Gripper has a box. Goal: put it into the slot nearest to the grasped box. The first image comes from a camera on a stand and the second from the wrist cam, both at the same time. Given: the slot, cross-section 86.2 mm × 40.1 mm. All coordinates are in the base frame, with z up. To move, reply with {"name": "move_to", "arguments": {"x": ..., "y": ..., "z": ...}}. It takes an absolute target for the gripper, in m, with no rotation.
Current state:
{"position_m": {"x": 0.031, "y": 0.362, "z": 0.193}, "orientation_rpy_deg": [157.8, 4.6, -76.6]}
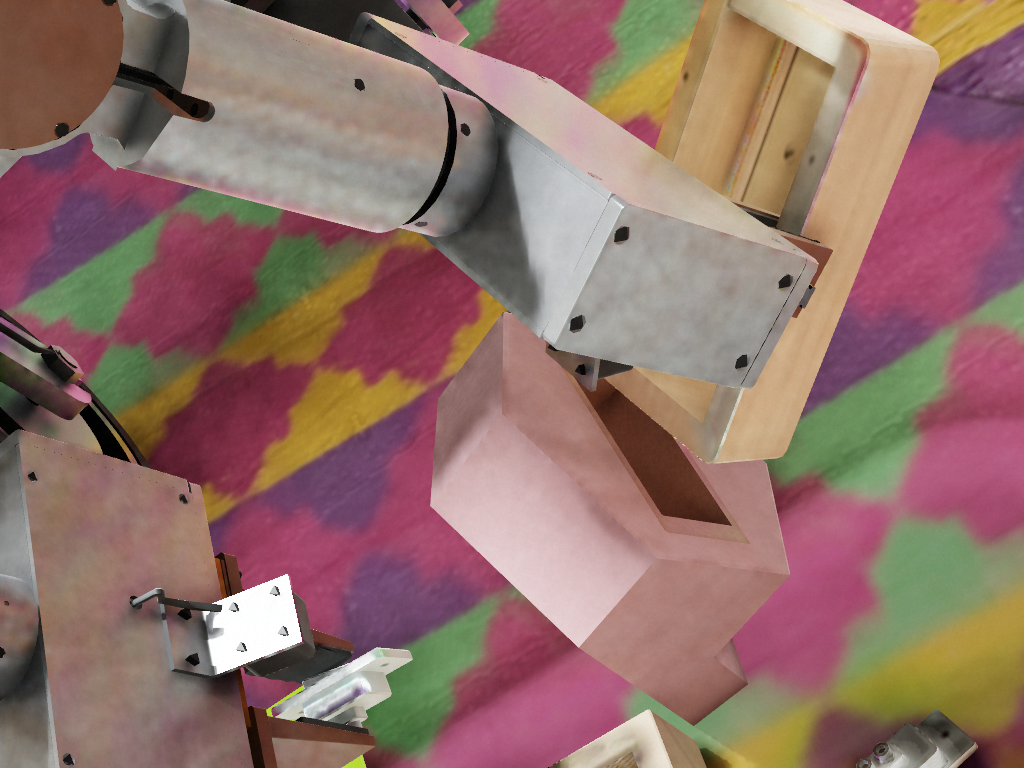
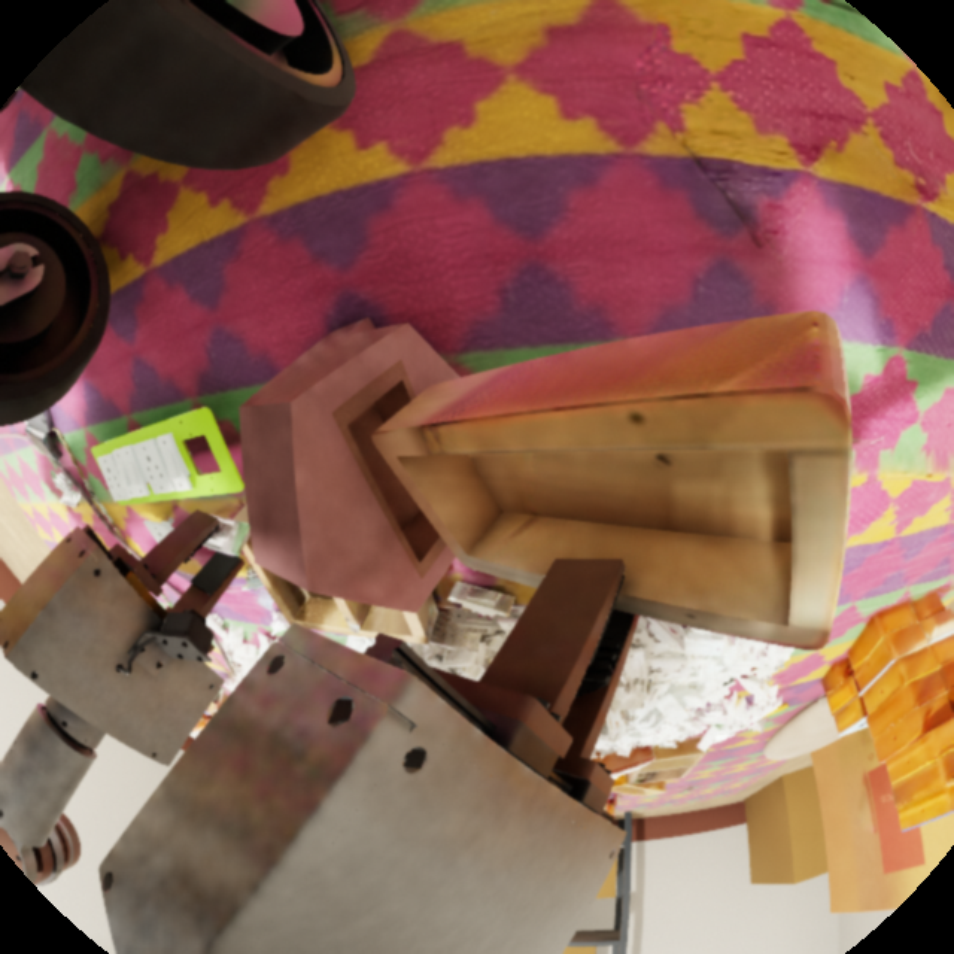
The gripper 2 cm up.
{"name": "move_to", "arguments": {"x": 0.031, "y": 0.362, "z": 0.213}}
